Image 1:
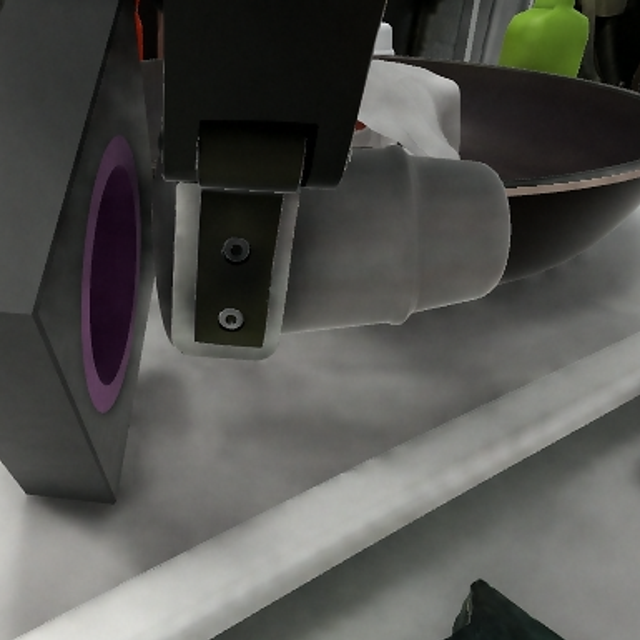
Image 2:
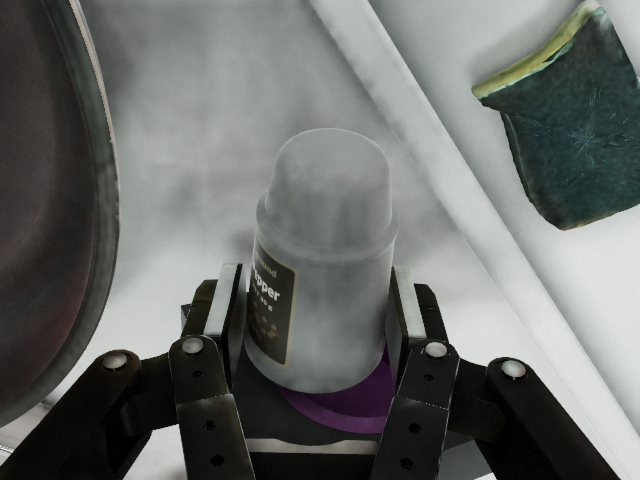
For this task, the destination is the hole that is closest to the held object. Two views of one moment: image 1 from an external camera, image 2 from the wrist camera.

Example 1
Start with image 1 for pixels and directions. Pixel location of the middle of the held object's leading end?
(171, 250)

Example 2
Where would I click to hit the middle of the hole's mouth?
(116, 276)

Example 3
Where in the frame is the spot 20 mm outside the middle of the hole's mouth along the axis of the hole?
(208, 283)

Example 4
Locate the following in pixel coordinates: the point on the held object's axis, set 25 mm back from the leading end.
(279, 243)

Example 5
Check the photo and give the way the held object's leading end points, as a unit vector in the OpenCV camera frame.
[-0.98, 0.04, 0.19]

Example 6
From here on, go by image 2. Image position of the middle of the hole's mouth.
(356, 361)

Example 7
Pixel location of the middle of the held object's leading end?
(314, 334)

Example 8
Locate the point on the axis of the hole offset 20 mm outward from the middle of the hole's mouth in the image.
(364, 315)

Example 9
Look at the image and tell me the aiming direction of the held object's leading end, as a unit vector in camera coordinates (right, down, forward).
[-0.08, 0.76, 0.65]

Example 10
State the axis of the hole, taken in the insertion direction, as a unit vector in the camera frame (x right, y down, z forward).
[-0.10, 0.83, 0.54]

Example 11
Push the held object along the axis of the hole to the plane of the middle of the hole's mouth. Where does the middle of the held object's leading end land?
(311, 356)

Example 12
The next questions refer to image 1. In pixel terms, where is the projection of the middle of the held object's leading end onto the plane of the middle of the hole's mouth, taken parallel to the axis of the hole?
(129, 248)

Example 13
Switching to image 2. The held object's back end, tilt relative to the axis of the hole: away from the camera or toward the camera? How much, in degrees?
8° toward

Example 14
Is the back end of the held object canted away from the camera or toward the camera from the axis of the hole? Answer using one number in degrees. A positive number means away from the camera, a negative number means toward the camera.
-8

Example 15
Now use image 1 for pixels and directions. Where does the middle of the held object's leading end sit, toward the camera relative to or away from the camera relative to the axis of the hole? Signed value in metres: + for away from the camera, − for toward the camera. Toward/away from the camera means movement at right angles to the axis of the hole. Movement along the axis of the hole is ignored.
0.0136

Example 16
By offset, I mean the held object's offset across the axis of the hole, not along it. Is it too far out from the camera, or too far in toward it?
Too far out from the camera, 13.6 mm.
